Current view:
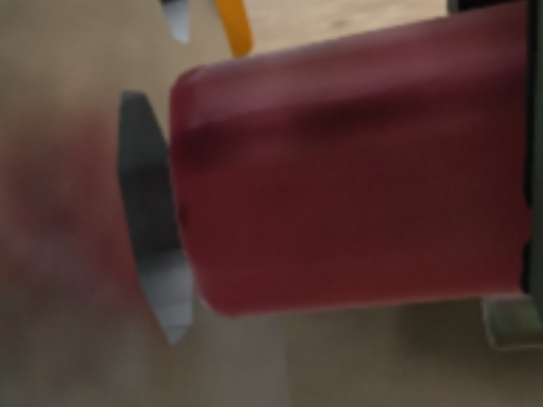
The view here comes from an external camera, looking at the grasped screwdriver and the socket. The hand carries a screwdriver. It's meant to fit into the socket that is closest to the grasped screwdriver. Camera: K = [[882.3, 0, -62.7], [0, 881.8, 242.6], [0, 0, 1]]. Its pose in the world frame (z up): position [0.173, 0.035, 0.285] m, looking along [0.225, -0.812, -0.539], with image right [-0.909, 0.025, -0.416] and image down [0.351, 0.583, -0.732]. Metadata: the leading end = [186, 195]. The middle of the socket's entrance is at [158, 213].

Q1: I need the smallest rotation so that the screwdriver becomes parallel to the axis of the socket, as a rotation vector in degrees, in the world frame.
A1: [1, 4, -1]

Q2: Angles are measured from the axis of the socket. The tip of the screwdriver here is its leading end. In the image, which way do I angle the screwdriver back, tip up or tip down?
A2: Tip down

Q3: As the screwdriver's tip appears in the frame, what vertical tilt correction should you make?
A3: Tip tilted down

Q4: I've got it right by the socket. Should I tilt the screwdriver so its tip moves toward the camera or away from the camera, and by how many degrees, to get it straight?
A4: Tip away from the camera, 3°

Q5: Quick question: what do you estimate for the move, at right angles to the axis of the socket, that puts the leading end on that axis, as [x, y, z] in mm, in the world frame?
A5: [0.0, -0.1, -1.6]

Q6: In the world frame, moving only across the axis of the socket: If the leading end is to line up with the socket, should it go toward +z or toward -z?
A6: -z

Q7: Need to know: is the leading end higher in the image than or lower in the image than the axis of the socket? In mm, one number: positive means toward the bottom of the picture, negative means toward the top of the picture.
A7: -1.2

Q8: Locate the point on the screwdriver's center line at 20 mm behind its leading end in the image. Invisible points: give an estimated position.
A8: [428, 159]

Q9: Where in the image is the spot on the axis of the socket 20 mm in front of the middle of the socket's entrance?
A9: [389, 171]

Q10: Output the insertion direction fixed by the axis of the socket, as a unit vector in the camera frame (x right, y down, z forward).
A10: [-0.88, 0.16, 0.45]

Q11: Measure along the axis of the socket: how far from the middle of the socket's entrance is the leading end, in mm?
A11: 3.1 mm

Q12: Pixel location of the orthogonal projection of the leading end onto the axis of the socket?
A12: [191, 207]
